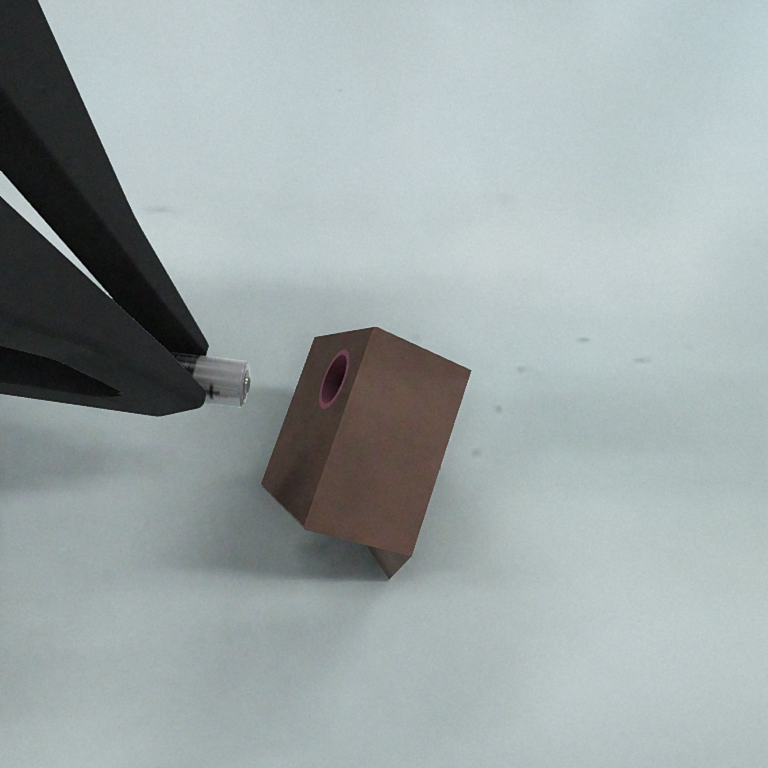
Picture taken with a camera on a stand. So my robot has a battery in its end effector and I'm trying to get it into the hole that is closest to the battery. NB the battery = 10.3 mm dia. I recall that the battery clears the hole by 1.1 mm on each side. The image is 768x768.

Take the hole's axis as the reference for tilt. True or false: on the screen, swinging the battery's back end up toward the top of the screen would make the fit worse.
False
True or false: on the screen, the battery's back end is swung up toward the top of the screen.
False
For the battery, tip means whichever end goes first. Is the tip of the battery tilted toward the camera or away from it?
toward
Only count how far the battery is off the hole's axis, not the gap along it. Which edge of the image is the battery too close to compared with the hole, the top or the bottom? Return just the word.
bottom
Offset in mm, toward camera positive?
1.4 mm
